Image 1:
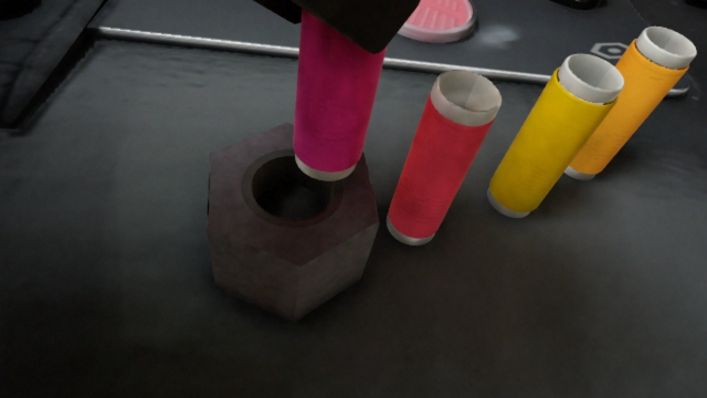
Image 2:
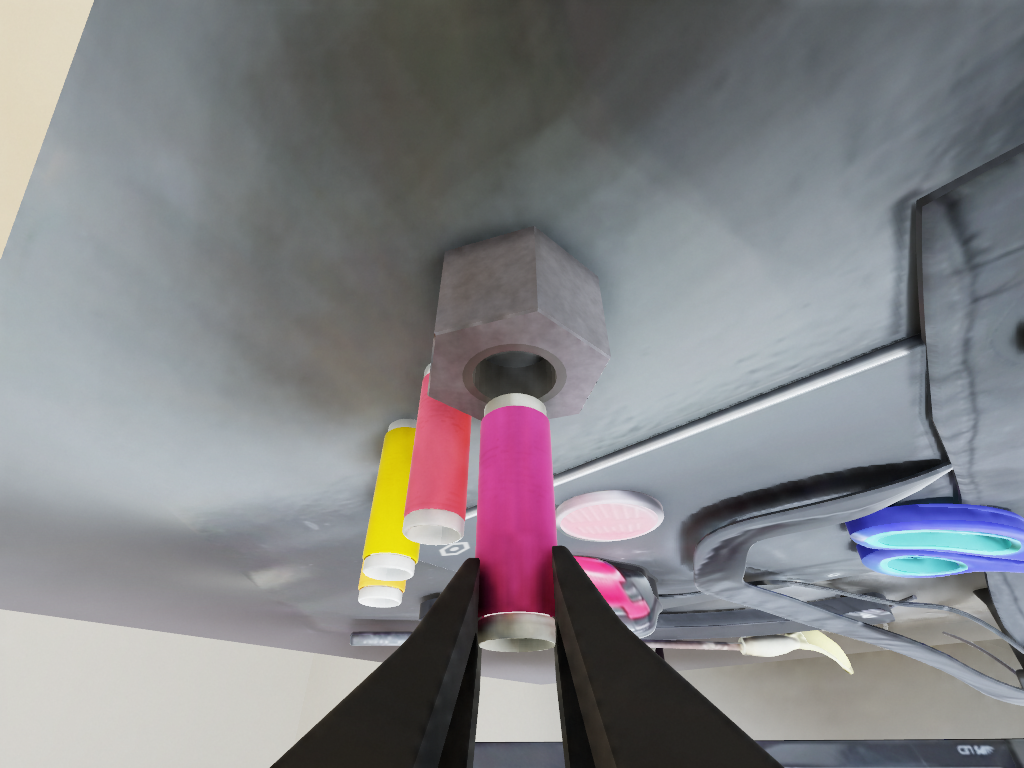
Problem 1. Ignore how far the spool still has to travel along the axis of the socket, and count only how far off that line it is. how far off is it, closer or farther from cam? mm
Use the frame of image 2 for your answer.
farther, 13.0 mm
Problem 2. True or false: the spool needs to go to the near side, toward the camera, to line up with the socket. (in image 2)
True
